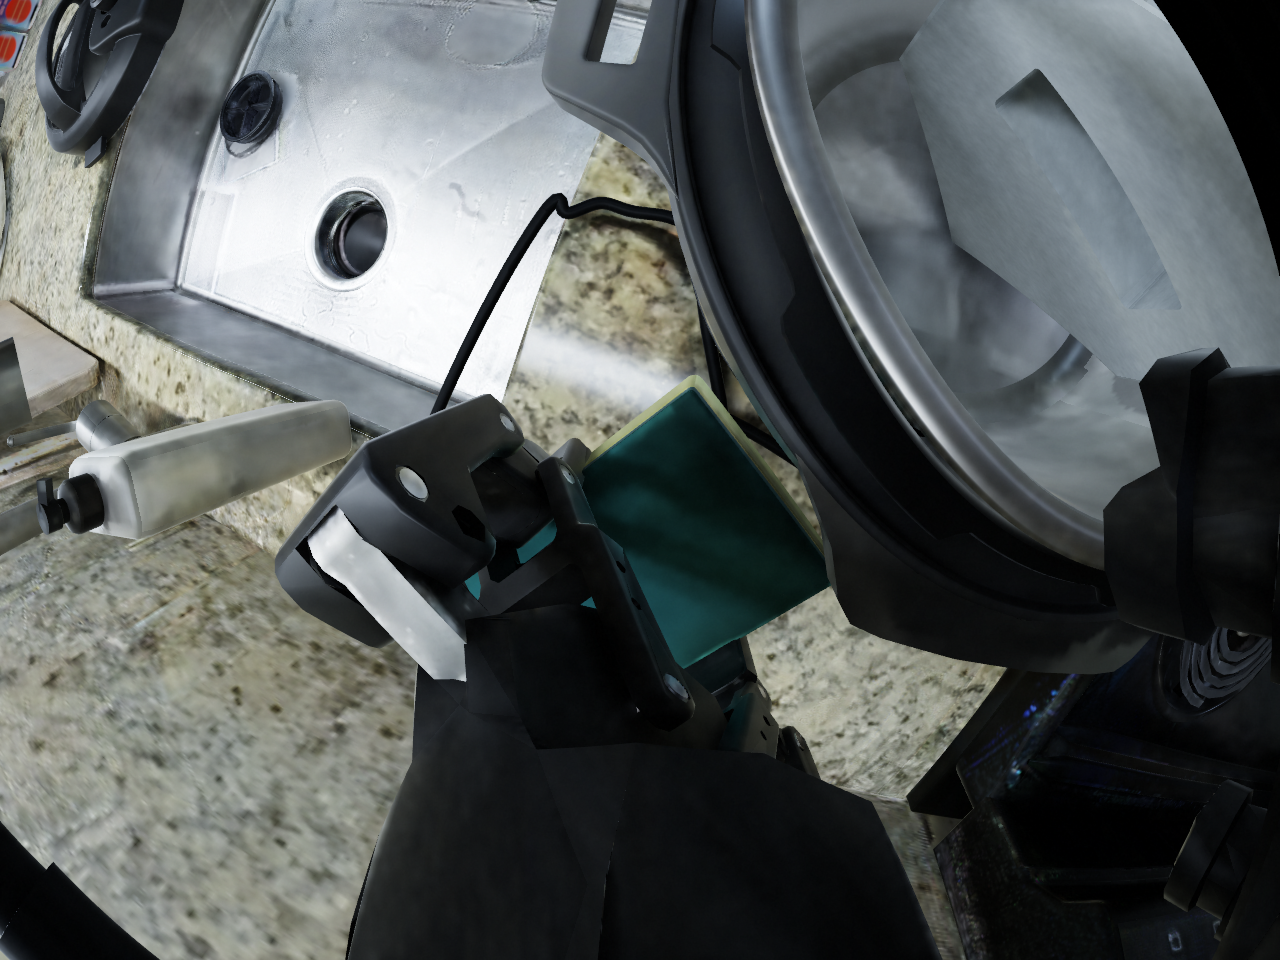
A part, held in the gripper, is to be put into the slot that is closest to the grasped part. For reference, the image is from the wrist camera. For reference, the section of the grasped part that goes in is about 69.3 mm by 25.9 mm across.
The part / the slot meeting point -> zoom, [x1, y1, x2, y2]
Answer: [550, 0, 1280, 730]
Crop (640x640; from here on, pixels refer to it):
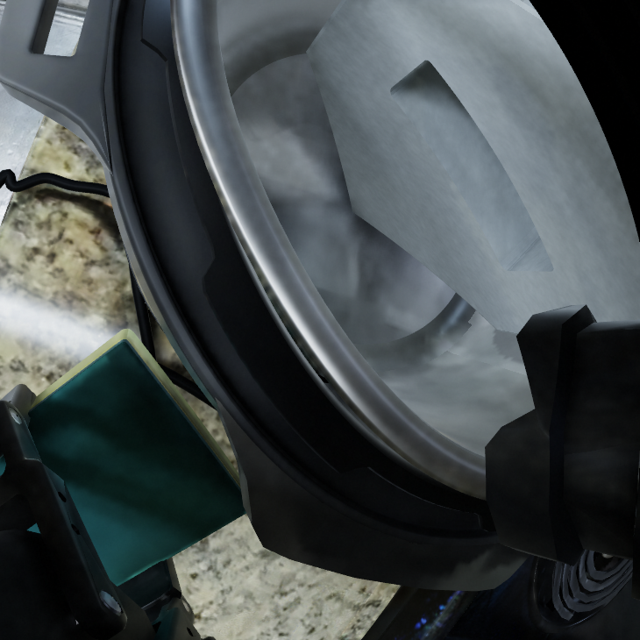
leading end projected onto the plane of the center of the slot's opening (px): (446, 200)
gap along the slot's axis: 118.1 mm
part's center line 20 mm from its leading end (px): (142, 449)
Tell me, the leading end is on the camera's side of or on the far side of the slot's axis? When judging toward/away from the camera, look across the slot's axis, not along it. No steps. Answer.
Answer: far side
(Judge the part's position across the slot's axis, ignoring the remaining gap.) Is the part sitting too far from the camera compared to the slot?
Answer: Yes
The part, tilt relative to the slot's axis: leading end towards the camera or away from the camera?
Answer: towards
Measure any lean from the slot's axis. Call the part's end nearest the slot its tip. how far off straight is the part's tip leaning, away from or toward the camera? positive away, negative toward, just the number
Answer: -4°
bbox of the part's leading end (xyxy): [124, 323, 255, 510]
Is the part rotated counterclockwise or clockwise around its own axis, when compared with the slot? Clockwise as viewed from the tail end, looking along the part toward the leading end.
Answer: clockwise
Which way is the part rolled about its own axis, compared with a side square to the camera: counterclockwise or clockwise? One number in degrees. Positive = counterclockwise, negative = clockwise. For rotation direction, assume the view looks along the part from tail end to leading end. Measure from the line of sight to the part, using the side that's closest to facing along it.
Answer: -21
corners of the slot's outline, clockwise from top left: (386, 90), (427, 58), (556, 272), (503, 270)
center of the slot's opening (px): (476, 173)
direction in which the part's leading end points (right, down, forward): [0.76, -0.56, -0.34]
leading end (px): (193, 415)
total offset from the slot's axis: 24.3 mm
